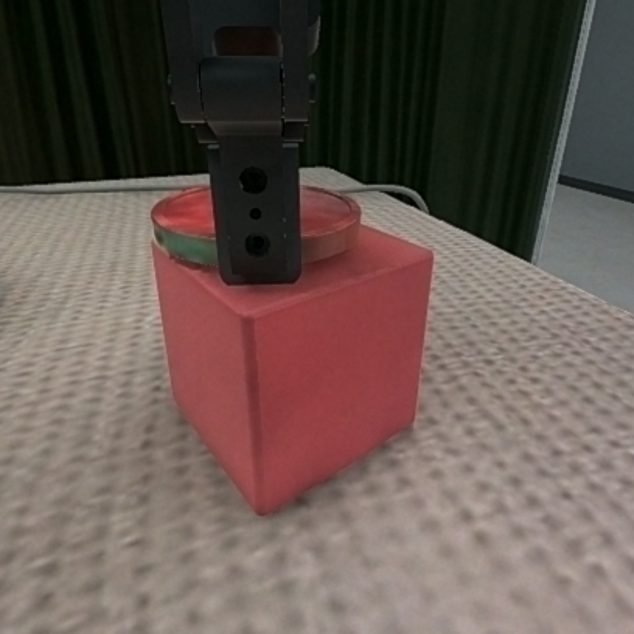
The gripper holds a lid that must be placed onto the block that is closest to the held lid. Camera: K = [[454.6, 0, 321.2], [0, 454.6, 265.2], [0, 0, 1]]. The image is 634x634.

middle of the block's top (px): (287, 242)
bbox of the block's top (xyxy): [144, 203, 440, 314]
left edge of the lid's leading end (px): (155, 229)
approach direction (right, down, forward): [-0.01, 0.92, 0.39]
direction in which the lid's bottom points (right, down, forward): [-0.03, 0.92, 0.39]
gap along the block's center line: 0.23 cm
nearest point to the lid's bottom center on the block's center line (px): (287, 235)
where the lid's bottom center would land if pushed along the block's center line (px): (259, 234)
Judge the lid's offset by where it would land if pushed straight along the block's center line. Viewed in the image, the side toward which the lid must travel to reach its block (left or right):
Right
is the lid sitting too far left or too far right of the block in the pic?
too far left
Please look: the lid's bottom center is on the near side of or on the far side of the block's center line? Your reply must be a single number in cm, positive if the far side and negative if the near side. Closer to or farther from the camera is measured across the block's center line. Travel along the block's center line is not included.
0.86
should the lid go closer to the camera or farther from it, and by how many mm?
closer to the camera, 8.6 mm
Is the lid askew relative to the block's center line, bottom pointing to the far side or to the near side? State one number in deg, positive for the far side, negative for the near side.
0
